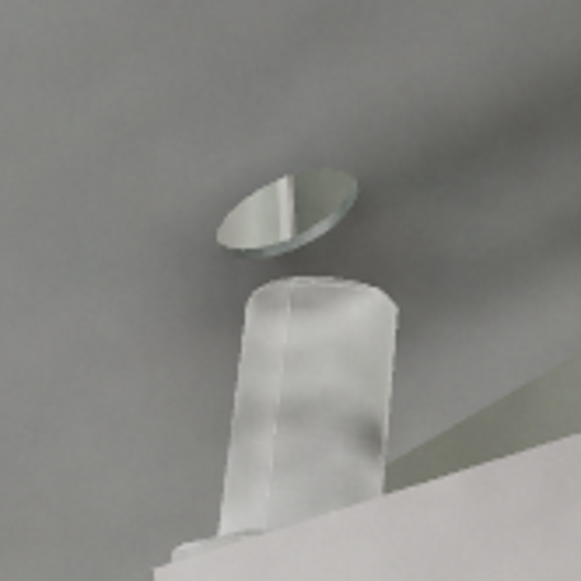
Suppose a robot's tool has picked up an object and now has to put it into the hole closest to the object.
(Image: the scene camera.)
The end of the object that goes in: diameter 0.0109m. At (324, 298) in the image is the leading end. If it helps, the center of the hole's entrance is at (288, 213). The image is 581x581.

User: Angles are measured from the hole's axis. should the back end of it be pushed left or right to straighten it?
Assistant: right

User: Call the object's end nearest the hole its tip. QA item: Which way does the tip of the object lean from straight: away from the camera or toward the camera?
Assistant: The tip leans 4.1° toward the camera.

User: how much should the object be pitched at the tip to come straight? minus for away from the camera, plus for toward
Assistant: -4.1°

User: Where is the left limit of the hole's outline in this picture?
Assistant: (217, 246)

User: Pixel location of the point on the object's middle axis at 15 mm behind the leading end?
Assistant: (303, 499)

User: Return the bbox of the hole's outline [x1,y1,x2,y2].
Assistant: [216, 168, 356, 257]

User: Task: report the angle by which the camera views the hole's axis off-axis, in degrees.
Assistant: 61.9°

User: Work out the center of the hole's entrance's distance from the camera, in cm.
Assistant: 13.3 cm

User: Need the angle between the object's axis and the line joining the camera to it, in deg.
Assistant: 71.9°

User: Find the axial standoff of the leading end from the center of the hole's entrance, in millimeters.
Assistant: 8.0 mm

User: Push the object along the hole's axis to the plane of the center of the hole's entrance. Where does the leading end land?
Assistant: (283, 214)
